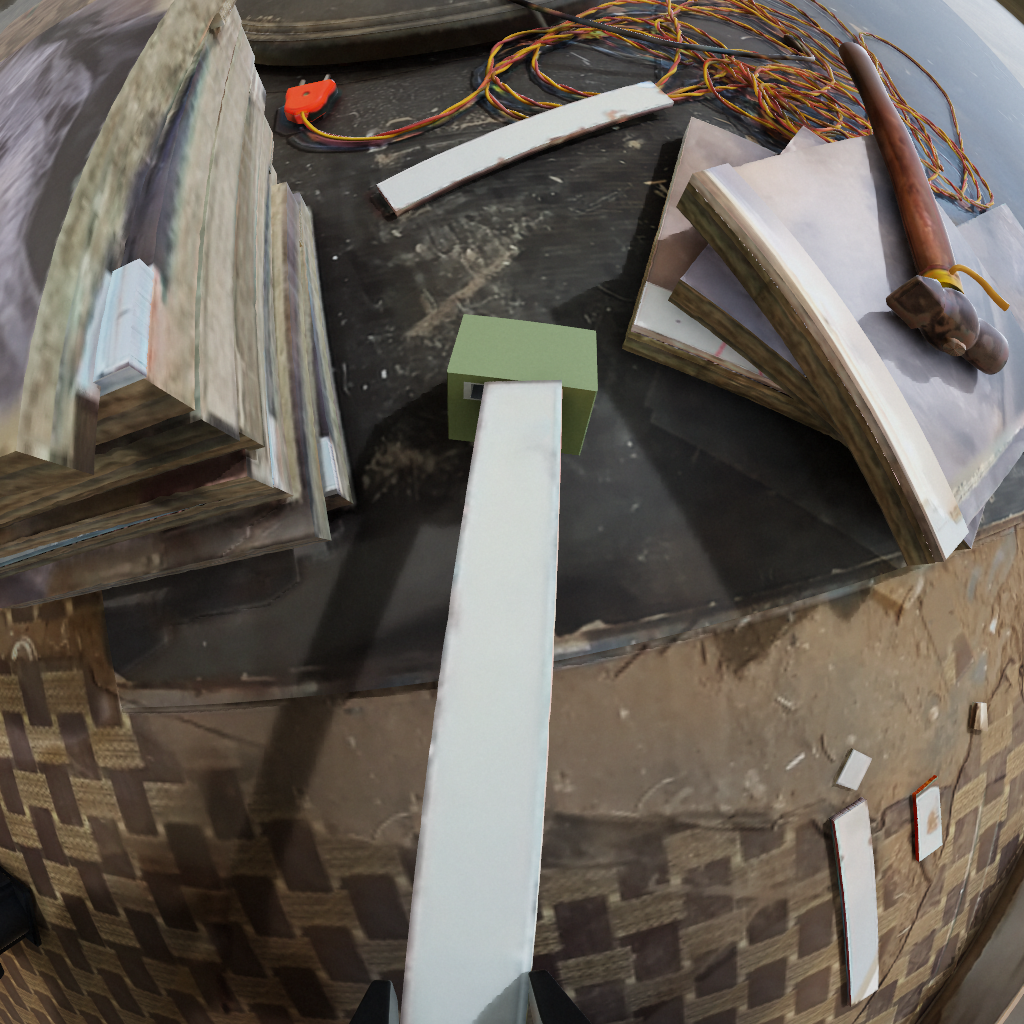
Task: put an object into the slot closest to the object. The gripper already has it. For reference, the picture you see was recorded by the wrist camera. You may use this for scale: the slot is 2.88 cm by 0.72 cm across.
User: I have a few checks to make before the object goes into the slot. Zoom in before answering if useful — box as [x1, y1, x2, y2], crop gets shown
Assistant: [350, 290, 710, 650]
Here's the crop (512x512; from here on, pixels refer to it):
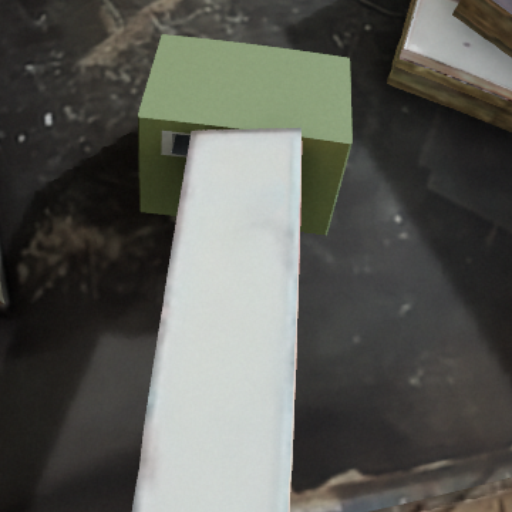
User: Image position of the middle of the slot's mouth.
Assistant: [226, 150]
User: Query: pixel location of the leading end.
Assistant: [246, 137]
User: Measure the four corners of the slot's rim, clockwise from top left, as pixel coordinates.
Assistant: [172, 133], [283, 147], [280, 167], [171, 153]
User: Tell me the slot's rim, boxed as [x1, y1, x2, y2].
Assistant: [171, 133, 283, 167]
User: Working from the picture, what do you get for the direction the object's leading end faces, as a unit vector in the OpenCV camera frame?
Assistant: [0.08, -0.82, 0.56]
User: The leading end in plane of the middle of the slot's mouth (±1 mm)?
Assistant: Yes
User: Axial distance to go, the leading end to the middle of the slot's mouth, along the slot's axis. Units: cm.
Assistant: 0.06 cm
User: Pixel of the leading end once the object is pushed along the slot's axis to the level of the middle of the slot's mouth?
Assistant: [247, 135]
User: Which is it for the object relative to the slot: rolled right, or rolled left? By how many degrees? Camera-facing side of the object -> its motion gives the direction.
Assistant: Left, 11°
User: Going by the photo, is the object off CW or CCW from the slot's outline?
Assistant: It's off 11° CCW.
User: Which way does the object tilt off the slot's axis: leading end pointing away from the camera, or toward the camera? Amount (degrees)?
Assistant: 0°
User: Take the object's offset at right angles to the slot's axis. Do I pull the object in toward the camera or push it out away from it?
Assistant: Push it out away from the camera, 6.0 mm.
